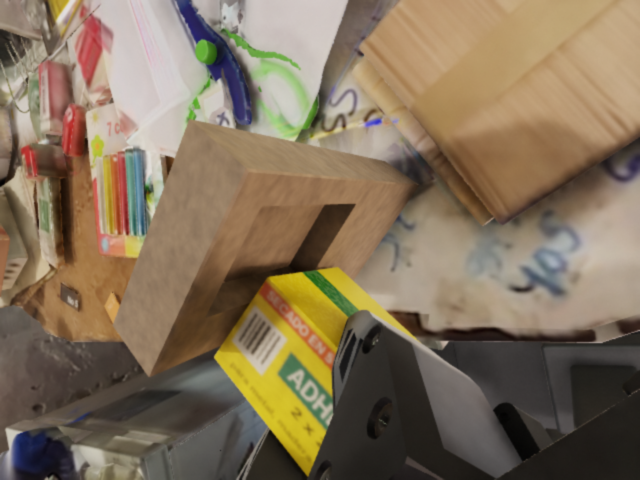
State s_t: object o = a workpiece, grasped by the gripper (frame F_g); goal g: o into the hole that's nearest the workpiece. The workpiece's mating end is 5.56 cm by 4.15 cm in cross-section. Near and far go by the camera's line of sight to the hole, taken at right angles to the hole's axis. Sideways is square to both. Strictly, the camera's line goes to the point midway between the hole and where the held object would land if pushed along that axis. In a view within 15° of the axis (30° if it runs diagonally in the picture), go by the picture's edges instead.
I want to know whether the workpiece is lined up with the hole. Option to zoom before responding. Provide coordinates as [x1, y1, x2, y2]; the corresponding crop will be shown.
[90, 60, 410, 380]
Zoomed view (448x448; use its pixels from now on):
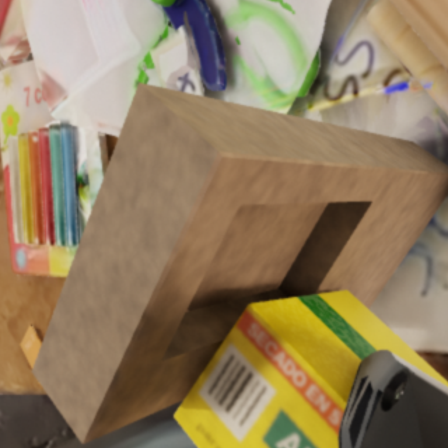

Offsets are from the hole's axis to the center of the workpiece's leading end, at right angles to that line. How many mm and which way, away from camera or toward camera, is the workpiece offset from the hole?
30.2 mm away from the camera.

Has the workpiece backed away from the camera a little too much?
Yes

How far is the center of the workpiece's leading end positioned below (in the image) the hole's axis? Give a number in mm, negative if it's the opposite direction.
16.5

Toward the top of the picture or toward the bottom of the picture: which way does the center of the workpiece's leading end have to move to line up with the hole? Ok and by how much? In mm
16.5 mm up

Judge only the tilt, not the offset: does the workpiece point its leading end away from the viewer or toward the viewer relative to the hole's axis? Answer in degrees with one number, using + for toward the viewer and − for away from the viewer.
-0.8

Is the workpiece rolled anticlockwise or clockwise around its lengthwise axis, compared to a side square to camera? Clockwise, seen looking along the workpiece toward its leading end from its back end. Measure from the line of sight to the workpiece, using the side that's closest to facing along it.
Anticlockwise

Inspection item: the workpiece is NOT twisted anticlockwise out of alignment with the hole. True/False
True

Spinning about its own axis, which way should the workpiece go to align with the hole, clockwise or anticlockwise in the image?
It should go anticlockwise.

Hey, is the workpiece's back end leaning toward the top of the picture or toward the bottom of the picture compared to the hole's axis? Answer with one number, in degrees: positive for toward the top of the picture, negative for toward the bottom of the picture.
0.3

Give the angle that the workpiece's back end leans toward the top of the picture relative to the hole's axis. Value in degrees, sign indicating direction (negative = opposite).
0.3

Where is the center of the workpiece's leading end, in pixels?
(267, 344)

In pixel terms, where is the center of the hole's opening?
(279, 271)

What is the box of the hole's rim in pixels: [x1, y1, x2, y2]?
[160, 201, 373, 361]

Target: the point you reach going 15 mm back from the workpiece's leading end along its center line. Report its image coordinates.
(301, 378)

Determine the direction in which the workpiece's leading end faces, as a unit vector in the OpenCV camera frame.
[-0.70, -0.60, 0.38]

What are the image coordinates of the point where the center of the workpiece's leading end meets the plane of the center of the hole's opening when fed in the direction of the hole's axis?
(265, 341)

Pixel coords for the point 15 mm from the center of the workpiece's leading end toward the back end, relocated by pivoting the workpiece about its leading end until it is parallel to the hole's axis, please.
(301, 378)
